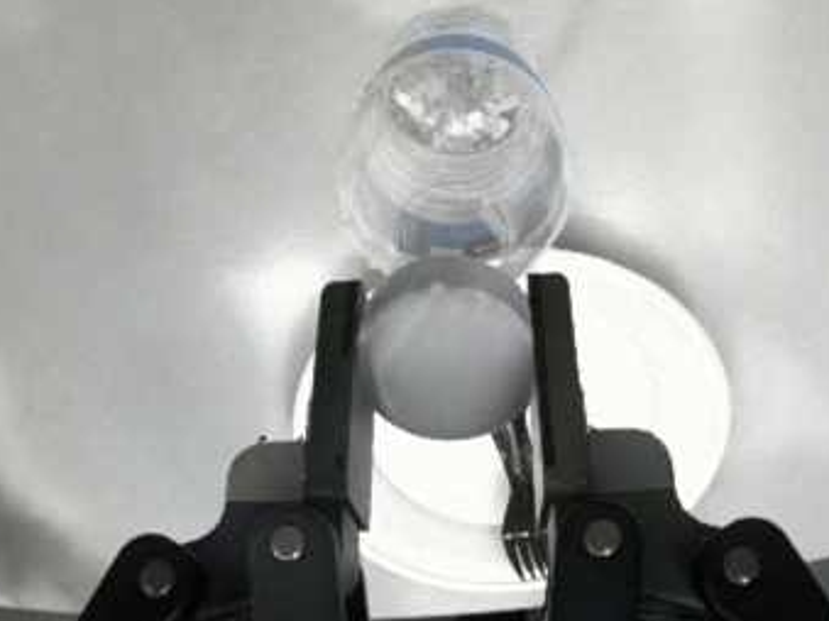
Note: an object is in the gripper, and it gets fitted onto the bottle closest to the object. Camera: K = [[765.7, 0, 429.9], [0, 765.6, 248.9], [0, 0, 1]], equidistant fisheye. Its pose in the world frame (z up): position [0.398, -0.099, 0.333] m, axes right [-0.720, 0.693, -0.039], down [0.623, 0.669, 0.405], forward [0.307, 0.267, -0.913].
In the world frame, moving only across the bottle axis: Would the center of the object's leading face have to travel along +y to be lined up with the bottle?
no

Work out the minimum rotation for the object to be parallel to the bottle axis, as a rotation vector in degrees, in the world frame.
[0, -1, 0]

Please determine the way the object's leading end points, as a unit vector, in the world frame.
[-0.02, 0.00, -1.00]

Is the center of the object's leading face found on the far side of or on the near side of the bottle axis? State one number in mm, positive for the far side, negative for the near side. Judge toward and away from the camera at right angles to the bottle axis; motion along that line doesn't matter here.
1.5

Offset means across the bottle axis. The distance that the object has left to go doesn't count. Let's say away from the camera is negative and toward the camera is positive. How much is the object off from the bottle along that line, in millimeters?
-1.5 mm
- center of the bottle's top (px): (451, 259)
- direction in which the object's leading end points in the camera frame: [0.05, -0.42, 0.91]
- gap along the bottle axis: 25.5 mm
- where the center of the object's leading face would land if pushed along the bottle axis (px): (451, 266)
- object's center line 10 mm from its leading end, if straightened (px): (448, 363)
